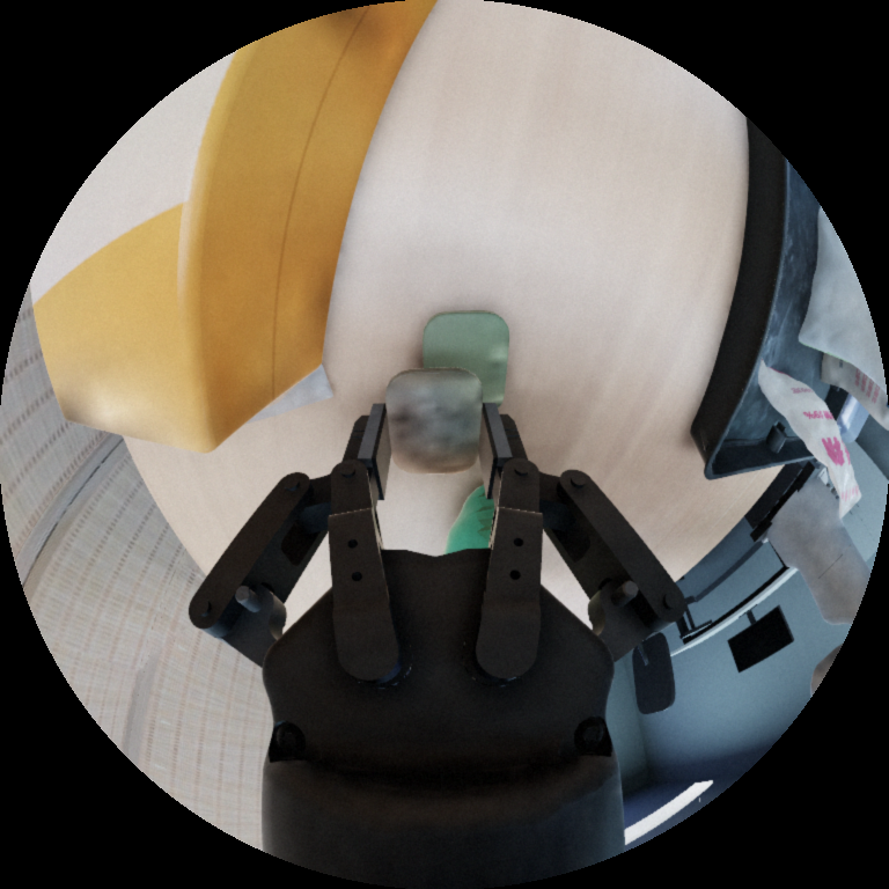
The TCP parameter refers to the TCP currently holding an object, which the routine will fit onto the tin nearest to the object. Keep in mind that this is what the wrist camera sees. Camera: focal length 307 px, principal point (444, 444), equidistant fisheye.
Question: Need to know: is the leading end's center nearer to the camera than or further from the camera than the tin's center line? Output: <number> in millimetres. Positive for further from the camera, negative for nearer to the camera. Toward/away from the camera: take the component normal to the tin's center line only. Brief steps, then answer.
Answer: Leading end at (434, 423), tin at (466, 368)
Gap along the axis ≈ 20.6 mm
Pushed straight on, it lands at (433, 400)
Its miss has a component of 27.1 px further from the camera
Scale that way ≈ 1.88 px/mm
Offset = 27.1 / 1.88 = 14.4 mm
Answer: 14.4
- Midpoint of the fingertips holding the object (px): (434, 427)
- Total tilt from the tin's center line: 1°
